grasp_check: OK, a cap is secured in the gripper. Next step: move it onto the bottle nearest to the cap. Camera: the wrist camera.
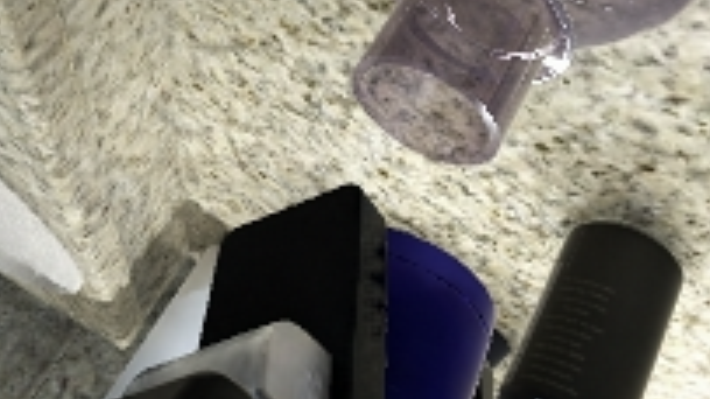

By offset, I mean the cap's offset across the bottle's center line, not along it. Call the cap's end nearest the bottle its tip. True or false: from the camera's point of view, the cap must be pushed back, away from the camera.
False
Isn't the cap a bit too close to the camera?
No
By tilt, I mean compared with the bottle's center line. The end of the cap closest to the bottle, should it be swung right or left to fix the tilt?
It should be swung right.
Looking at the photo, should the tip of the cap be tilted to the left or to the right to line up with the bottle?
To the right.
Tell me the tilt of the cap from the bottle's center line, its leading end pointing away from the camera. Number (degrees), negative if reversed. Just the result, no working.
11.9
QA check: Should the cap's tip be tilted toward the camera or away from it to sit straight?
The tip should be tilted 11.9° toward the camera.
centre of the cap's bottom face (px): (391, 289)
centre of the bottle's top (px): (423, 113)
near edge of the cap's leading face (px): (421, 236)
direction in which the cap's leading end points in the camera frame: [0.31, -0.67, 0.68]
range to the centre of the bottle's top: 13.7 cm
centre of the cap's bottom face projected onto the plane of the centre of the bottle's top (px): (467, 149)
